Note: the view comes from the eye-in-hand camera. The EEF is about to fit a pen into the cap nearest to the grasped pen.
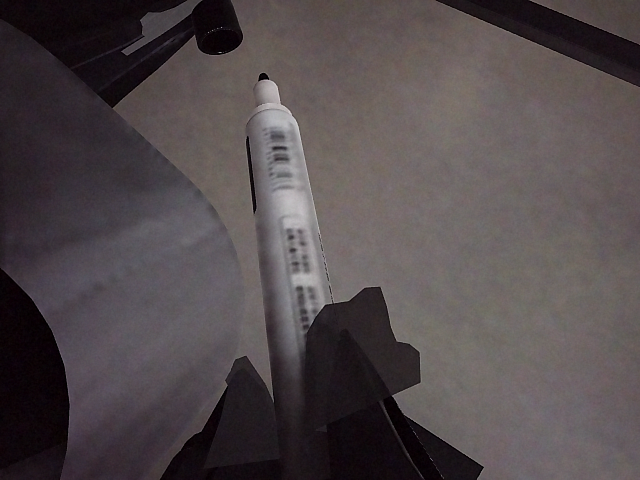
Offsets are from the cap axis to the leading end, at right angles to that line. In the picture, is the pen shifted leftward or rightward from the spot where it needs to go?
It's shifted rightward.
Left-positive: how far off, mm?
-9.6 mm
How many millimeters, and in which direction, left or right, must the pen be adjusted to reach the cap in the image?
9.6 mm, left
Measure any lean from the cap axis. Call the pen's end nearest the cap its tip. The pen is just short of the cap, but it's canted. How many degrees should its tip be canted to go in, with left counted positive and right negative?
+5°
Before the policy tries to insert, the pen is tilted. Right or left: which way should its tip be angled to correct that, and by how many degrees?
Left, 5 degrees
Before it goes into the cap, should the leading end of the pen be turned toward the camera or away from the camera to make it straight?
toward
